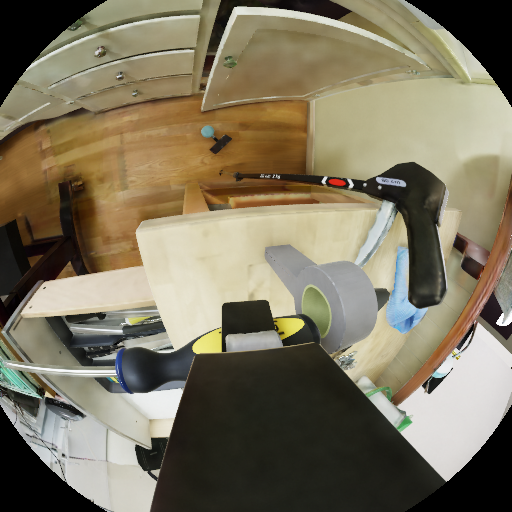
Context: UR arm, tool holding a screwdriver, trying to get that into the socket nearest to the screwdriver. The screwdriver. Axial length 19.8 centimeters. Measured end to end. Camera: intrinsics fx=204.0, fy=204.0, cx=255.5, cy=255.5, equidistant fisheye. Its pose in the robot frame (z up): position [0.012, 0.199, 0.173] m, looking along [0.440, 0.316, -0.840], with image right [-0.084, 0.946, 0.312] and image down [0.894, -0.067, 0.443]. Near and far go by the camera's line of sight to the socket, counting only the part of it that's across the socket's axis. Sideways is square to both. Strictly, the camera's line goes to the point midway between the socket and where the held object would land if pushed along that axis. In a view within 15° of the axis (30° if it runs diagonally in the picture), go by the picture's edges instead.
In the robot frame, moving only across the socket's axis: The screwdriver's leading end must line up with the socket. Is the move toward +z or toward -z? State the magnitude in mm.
-z, 13.4 mm

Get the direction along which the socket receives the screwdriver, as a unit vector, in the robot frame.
[-0.06, 1.00, 0.00]

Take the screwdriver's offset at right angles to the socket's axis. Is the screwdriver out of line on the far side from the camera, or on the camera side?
On the camera side, 7.3 mm.

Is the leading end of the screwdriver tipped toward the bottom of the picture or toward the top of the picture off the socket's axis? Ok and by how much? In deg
Up, 1 deg

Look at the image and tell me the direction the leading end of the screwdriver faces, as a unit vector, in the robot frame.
[-0.06, 1.00, -0.02]
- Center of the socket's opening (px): (314, 311)
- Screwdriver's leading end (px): (313, 333)
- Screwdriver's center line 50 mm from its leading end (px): (217, 359)
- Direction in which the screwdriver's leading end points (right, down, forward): [0.94, -0.13, 0.30]
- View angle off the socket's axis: 60 deg
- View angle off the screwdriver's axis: 62 deg
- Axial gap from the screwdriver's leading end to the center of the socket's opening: 8.9 mm
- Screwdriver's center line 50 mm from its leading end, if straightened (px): (217, 357)
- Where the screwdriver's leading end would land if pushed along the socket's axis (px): (326, 328)
